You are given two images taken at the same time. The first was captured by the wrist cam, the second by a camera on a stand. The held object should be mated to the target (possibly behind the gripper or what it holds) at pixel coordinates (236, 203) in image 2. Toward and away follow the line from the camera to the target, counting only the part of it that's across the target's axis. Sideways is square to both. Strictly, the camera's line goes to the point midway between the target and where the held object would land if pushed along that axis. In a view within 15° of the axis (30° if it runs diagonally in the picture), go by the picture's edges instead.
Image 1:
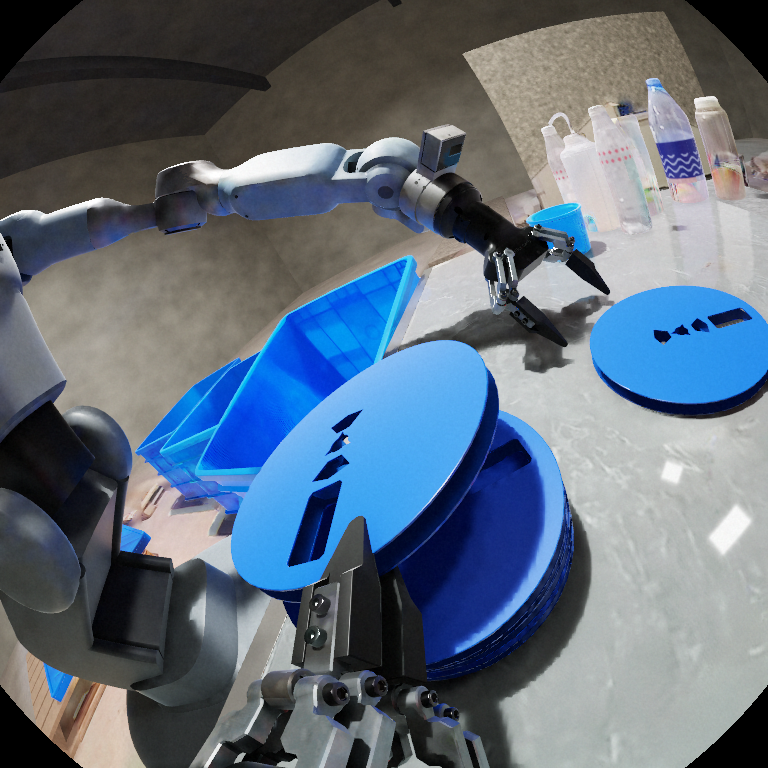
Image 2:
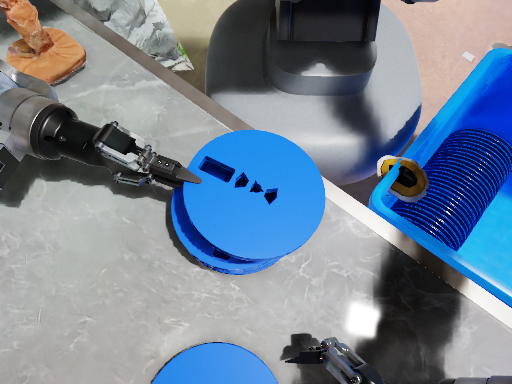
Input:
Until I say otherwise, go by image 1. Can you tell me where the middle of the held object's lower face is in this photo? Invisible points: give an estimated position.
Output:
(352, 457)
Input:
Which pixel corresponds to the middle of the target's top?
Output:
(400, 511)
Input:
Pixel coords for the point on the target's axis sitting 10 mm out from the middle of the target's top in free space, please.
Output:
(392, 501)
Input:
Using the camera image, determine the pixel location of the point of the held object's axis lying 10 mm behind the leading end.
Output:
(341, 445)
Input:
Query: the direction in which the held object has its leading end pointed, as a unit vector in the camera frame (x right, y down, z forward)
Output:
[0.59, 0.73, 0.34]
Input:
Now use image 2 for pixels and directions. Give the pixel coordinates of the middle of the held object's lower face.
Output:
(255, 192)
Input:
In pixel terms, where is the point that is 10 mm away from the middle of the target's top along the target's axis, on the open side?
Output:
(236, 200)
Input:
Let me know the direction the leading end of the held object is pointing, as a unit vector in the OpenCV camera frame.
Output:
[-0.13, 0.44, 0.89]
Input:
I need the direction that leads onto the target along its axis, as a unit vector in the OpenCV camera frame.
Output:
[-0.02, 0.35, 0.94]
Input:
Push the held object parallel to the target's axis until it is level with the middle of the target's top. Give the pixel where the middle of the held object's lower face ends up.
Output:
(254, 200)
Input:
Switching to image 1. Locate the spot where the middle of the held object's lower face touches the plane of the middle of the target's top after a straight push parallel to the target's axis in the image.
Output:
(380, 491)
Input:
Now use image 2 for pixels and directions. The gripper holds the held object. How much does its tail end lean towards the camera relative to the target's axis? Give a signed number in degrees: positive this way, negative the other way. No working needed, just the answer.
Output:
-5.5
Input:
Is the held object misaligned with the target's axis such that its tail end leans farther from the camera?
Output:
Yes
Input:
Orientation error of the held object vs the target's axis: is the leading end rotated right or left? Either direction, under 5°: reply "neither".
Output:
Left
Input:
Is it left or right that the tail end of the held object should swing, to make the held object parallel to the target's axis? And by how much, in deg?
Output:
6.7° left
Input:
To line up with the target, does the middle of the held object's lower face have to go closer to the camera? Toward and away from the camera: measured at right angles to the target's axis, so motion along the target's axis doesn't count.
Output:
Yes
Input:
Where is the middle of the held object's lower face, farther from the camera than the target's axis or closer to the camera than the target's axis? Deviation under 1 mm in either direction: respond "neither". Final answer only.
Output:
Farther
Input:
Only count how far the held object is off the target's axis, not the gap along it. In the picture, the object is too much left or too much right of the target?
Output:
Too much right
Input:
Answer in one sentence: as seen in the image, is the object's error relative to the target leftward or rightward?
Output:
Its error is rightward.
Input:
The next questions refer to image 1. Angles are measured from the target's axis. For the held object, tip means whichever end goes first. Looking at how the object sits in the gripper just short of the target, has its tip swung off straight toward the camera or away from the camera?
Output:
Its tip has swung 7.0° toward the camera.
